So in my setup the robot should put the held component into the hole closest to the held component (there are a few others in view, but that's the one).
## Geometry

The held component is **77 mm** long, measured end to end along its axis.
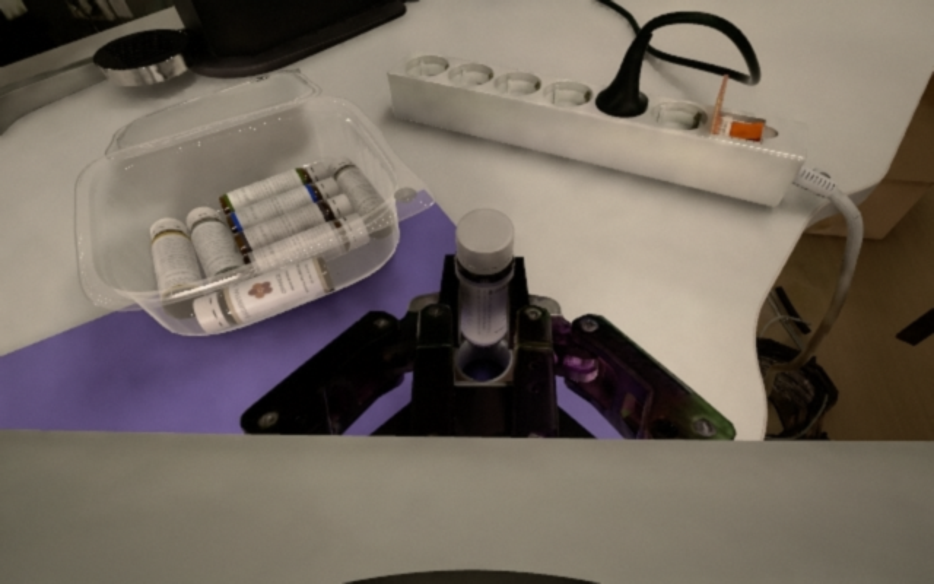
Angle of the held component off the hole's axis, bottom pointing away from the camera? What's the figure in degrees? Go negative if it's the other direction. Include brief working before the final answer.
If it were straight, the held component would be seen about 34° from end-on
It's seen about 27° from end-on
Its back end leans 34 - 27 = 7° closer to the camera, so its bottom points farther from the camera
Answer: 7
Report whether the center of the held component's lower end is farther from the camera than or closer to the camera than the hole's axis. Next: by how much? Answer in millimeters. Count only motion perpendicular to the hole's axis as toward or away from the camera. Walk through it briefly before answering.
Bottom at (483, 327), hole at (483, 356)
Gap along the axis ≈ 12.6 mm
Pushed straight in, it lands at (484, 341)
Its miss has a component of 15.8 px farther from the camera
Scale that way ≈ 1.67 px/mm
Offset = 15.8 / 1.67 = 9.5 mm
Answer: 9.5 mm farther
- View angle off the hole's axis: 31 degrees
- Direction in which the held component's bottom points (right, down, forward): [0.03, 0.52, 0.85]
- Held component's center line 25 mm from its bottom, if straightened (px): (483, 296)
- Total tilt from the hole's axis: 7 degrees
